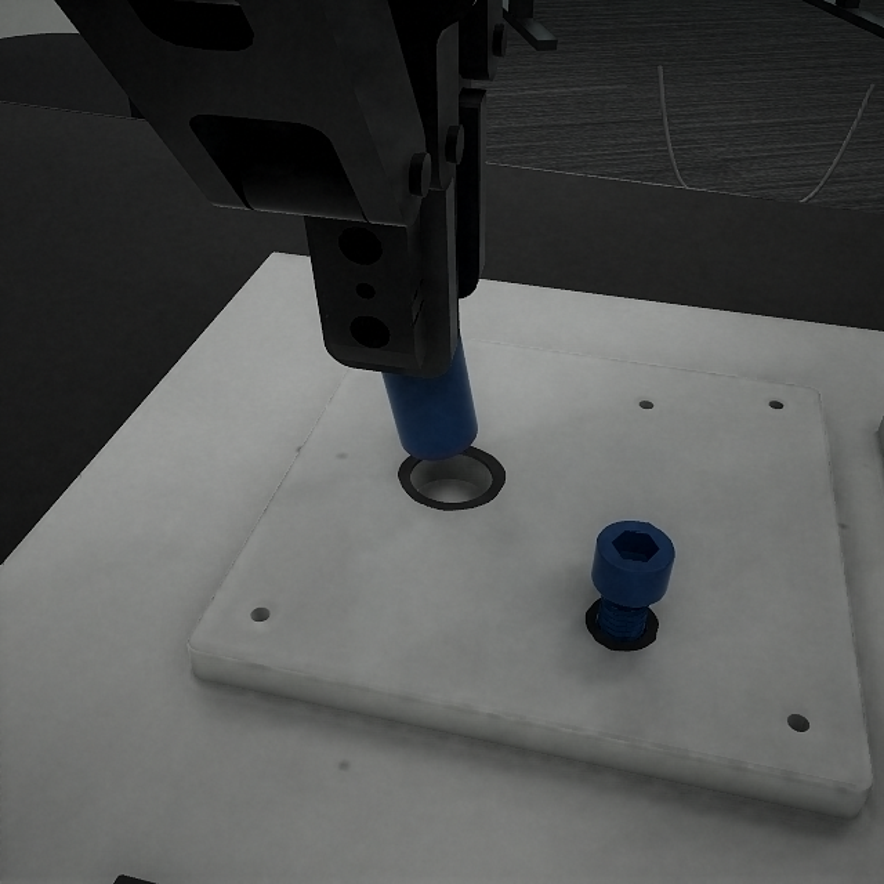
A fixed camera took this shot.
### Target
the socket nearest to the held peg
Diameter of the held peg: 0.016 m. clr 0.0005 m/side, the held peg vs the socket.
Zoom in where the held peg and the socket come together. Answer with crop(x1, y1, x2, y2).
crop(300, 320, 530, 550)
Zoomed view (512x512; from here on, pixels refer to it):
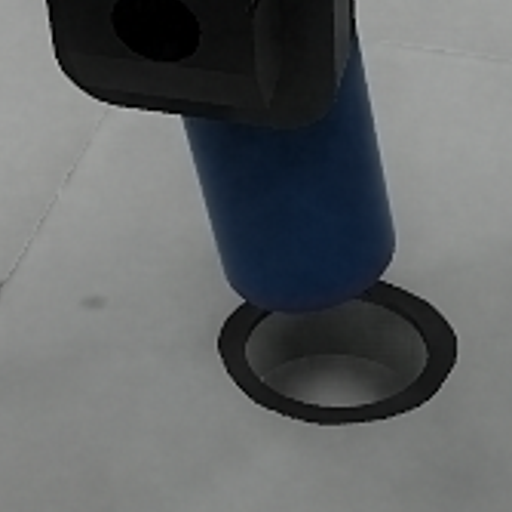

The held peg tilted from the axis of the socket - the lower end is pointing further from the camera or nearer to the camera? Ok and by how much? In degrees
Further, 8 deg

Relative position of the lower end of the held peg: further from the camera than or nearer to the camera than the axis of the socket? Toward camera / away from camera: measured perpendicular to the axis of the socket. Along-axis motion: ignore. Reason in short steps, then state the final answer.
Lower end at (309, 252), socket at (336, 346)
Gap along the axis ≈ 9.8 mm
Pushed straight in, it lands at (307, 336)
Its miss has a component of 8.7 px further from the camera
Scale that way ≈ 6.79 px/mm
Offset = 8.7 / 6.79 = 1.3 mm
So: Further

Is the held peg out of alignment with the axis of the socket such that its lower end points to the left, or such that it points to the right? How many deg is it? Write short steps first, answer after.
Lower end at (309, 252)
10 mm back along its center line: (290, 171)
If it were straight, that would be at (311, 160)
The difference has a component of 20.2 px to the left
At about 11.39 px/mm, that's 20.2 / 11.39 = 1.8 mm
Its rear end leans asin(1.8 / 10) = 10° that way, so its lower end points to the right
So: Right, 10 deg

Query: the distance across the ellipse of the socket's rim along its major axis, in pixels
183 px

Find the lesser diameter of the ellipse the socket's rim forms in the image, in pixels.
117 px

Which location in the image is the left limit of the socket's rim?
(244, 343)

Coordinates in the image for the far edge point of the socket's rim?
(337, 289)

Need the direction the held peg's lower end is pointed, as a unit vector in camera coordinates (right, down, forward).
[0.16, 0.70, 0.70]
